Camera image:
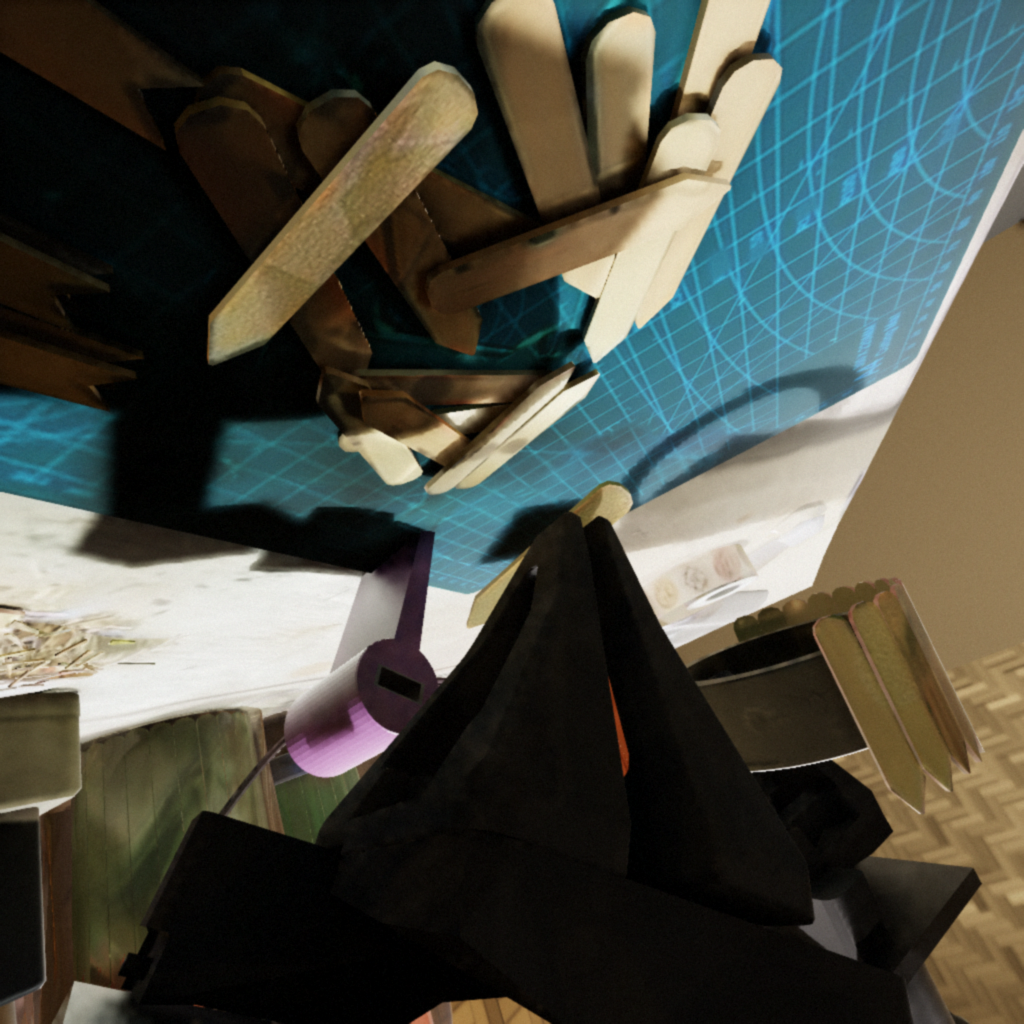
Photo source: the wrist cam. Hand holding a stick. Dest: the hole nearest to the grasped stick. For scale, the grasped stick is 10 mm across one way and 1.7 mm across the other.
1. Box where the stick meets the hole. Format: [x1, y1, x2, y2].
[350, 580, 530, 760]
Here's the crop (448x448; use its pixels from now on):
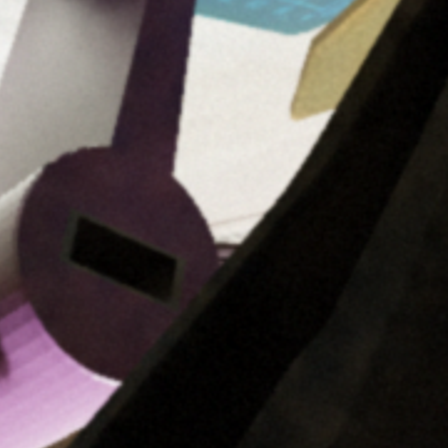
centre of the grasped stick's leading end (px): (292, 114)
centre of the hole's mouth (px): (124, 260)
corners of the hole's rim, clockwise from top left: (79, 215), (177, 260), (169, 304), (69, 260)
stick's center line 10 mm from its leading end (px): (353, 61)
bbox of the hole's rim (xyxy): [69, 215, 177, 304]
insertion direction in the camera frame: [-0.67, 0.52, 0.53]
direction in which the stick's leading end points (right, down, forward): [-0.67, 0.64, 0.38]
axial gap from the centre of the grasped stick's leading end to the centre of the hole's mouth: 31 mm
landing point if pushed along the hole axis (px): (129, 220)
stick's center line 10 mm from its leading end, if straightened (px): (353, 75)

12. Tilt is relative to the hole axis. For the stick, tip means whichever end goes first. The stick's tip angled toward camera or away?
toward

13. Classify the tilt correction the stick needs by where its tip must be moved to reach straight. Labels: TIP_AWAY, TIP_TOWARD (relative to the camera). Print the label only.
TIP_AWAY

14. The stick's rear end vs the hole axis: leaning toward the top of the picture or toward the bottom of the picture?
up

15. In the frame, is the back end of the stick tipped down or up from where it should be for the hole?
up

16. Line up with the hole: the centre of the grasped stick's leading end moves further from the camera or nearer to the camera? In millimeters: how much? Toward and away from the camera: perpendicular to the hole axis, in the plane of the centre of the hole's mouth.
4 mm nearer

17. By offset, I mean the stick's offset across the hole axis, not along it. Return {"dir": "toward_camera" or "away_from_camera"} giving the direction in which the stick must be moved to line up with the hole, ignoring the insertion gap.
{"dir": "toward_camera"}
